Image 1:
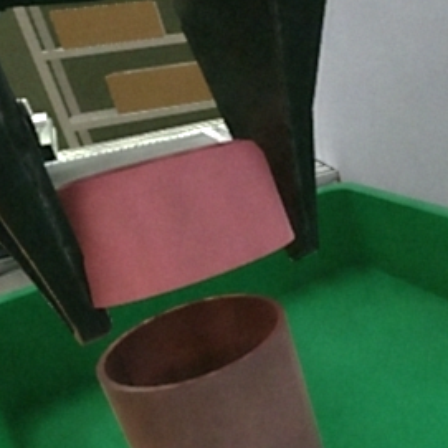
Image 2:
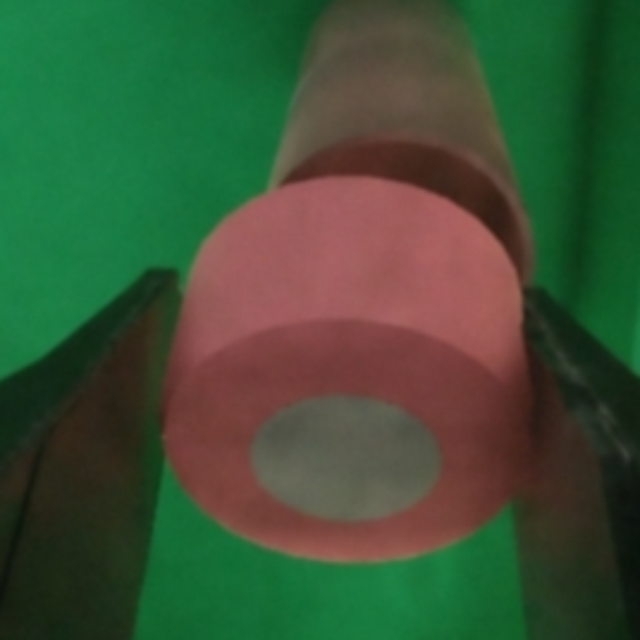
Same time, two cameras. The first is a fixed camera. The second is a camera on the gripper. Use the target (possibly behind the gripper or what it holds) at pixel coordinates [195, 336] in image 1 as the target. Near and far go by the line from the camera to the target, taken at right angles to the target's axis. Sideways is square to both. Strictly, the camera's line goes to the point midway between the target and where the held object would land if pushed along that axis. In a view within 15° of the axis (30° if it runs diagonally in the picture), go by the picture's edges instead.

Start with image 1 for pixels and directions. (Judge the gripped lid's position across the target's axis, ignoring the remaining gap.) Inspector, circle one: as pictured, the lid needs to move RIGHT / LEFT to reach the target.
Left
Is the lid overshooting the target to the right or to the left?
right
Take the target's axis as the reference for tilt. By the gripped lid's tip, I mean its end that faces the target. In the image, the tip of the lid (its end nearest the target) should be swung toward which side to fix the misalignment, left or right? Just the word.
left
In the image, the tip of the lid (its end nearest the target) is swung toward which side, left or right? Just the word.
right
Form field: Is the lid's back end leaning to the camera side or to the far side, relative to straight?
The back end leans 13.9° to the far side.
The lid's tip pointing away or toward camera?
toward
